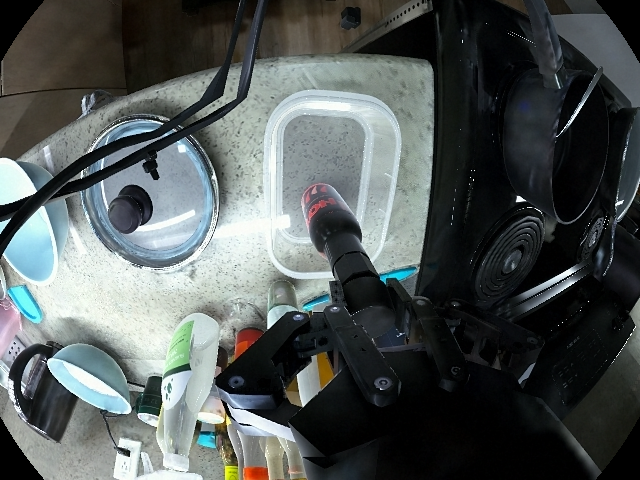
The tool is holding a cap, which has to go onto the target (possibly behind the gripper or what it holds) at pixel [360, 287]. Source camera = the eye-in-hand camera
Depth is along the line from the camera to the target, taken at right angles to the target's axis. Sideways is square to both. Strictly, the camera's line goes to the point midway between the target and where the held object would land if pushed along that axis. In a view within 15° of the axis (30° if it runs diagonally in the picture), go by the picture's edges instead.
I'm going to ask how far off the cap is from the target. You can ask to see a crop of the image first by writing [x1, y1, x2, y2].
[310, 250, 410, 350]
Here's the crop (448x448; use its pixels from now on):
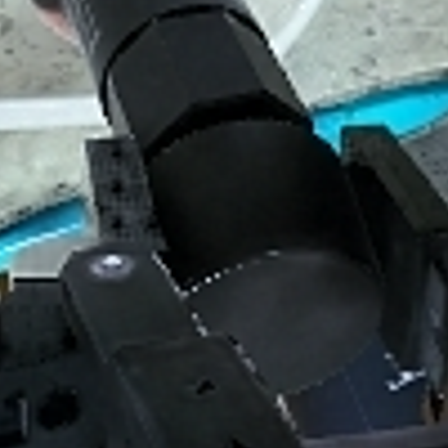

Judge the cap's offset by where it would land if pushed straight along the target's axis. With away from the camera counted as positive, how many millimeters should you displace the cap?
-5 mm

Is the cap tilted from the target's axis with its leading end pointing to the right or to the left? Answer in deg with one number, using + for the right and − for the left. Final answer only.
7.0
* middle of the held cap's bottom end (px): (236, 204)
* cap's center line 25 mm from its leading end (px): (267, 330)
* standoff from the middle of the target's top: 3 mm
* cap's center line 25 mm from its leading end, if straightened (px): (290, 324)
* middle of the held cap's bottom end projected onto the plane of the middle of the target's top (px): (229, 190)
